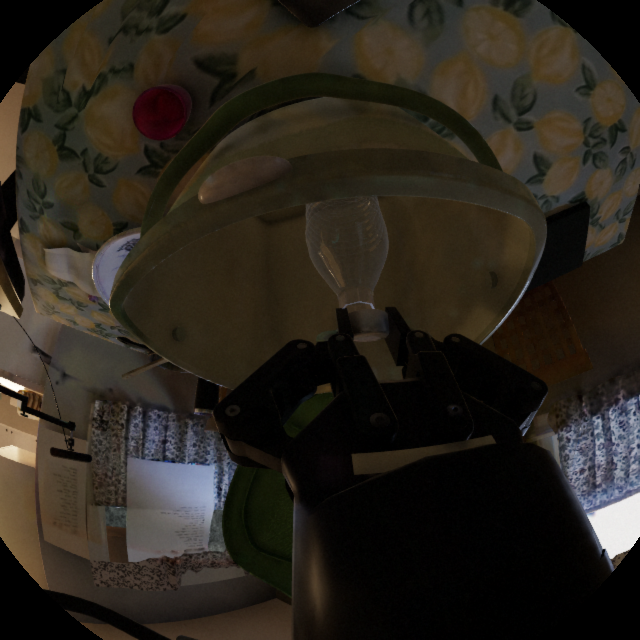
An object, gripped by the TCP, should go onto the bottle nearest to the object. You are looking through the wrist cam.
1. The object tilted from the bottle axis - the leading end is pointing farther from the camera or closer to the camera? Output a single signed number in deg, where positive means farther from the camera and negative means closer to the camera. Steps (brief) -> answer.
If it were straight, the object would be seen about 62° from end-on
It's seen about 72° from end-on
Its rear end leans 72 - 62 = 10° farther from the camera, so its leading end points closer to the camera
Final answer: -10
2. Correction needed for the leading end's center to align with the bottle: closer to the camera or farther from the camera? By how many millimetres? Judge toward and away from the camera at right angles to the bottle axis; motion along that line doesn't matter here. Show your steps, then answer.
Leading end at (366, 315), bottle at (357, 310)
Gap along the axis ≈ 3.6 mm
Pushed straight on, it lands at (365, 310)
Its miss has a component of 1.2 px farther from the camera
Scale that way ≈ 0.76 px/mm
Offset = 1.2 / 0.76 = 1.6 mm
Final answer: closer, 1.6 mm
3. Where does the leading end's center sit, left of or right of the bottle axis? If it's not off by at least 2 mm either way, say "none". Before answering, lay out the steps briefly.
Leading end at (366, 315), bottle at (357, 310)
Gap along the axis ≈ 3.6 mm
Pushed straight on, it lands at (365, 310)
Its miss has a component of 8.0 px right
Scale that way ≈ 1.55 px/mm
Offset = 8.0 / 1.55 = 5.2 mm
Final answer: right
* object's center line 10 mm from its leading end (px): (367, 330)
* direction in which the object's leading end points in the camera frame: [-0.02, -0.95, 0.30]
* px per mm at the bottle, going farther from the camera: 0.8
